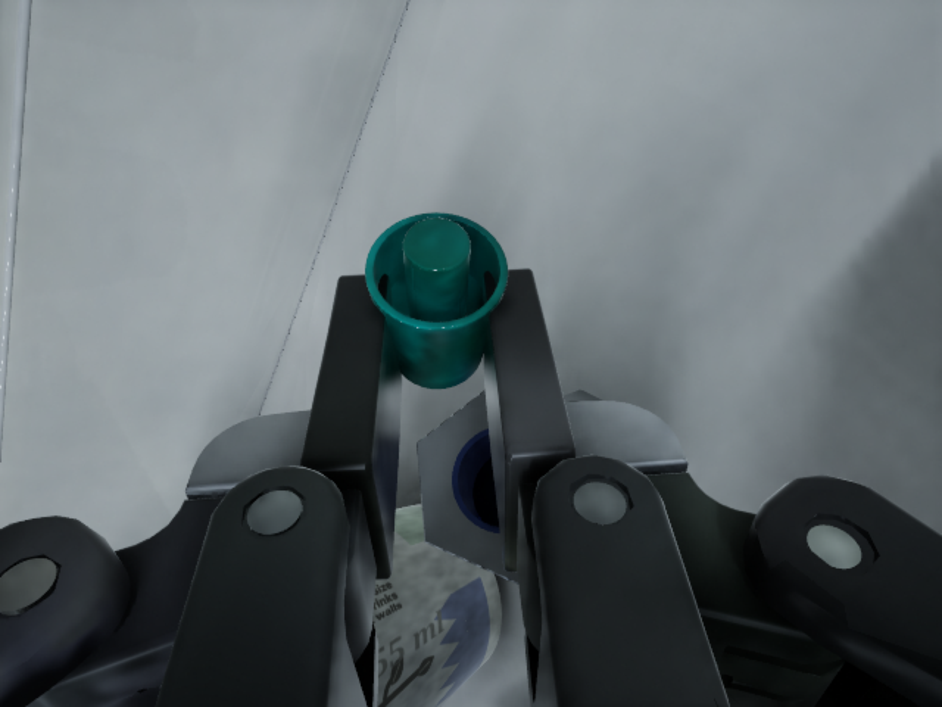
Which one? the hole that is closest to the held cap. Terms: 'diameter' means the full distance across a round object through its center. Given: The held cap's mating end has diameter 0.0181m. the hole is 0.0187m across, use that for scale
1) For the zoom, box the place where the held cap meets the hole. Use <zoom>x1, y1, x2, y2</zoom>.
<zoom>260, 180, 650, 570</zoom>
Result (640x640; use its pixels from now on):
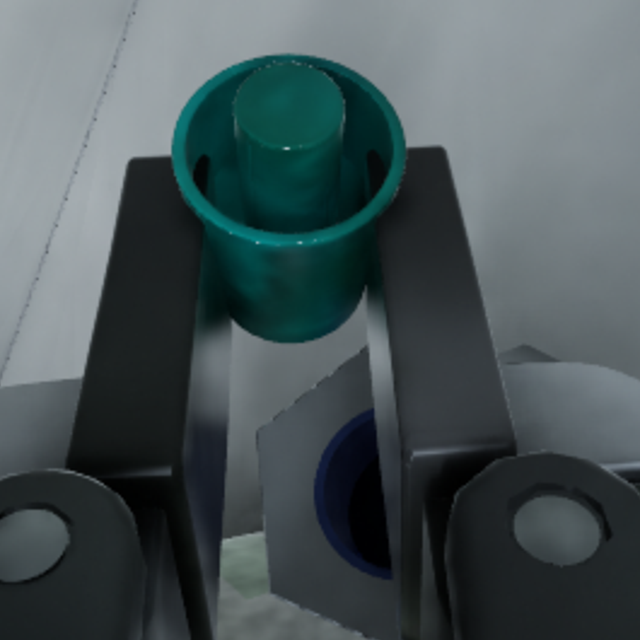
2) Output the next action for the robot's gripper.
Tilt the held cap's tail end 12.8 degrees left and 6.1 degrees down in the image, pivoting on its leading end. Move the held cap 7.0 mm right and 16.1 mm down in the image. Then slide it straight in.
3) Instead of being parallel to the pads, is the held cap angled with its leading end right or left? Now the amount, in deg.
2.2 degrees left
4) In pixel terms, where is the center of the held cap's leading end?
[290, 276]
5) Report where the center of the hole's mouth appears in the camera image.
[400, 488]
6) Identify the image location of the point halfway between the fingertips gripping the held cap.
[294, 244]
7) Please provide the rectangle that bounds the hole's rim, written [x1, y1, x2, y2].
[323, 412, 480, 569]
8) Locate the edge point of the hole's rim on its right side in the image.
[480, 486]
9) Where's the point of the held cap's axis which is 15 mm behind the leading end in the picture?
[289, 195]
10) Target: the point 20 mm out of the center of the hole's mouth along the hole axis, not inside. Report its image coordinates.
[375, 452]
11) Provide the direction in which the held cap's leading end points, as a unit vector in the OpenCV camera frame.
[-0.04, 0.47, 0.88]
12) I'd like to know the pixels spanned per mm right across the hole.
8.3
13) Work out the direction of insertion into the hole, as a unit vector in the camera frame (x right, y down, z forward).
[0.18, 0.37, 0.91]
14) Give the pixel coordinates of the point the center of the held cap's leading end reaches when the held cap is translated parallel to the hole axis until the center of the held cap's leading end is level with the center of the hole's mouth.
[343, 362]
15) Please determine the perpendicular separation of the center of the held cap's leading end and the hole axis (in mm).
17.6
